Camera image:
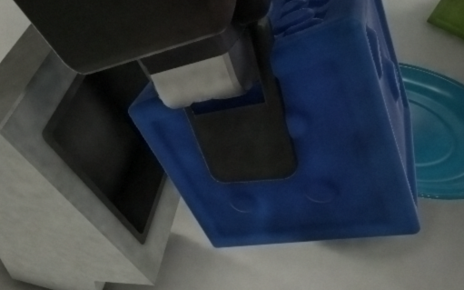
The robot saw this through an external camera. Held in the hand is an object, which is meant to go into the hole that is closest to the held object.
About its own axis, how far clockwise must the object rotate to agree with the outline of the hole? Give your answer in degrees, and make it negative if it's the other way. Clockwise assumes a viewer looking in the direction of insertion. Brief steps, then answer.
Across its leading end, its midline runs from (160, 63) to (233, 195)
Matched to the hole, that would run from (155, 73) to (236, 184)
So it's rolled about 11° clockwise
So: -11
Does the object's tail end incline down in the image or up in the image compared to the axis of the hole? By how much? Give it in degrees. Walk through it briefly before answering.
Leading end at (200, 135)
50 mm back along its center line: (376, 86)
If it were straight, that would be at (380, 102)
The difference has a component of 16.6 px up in the image
At about 4.03 px/mm, that's 16.6 / 4.03 = 4.1 mm
Its tail end leans asin(4.1 / 50) = 5° that way, so its leading end points down in the image
So: up, 5°
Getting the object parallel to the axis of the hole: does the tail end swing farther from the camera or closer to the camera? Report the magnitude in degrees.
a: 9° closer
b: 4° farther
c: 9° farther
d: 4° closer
b
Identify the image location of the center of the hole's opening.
(127, 134)
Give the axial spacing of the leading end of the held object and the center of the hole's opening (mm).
28.9 mm
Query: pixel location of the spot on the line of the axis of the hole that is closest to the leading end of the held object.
(198, 119)
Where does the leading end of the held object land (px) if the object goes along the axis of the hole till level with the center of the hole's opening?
(130, 148)
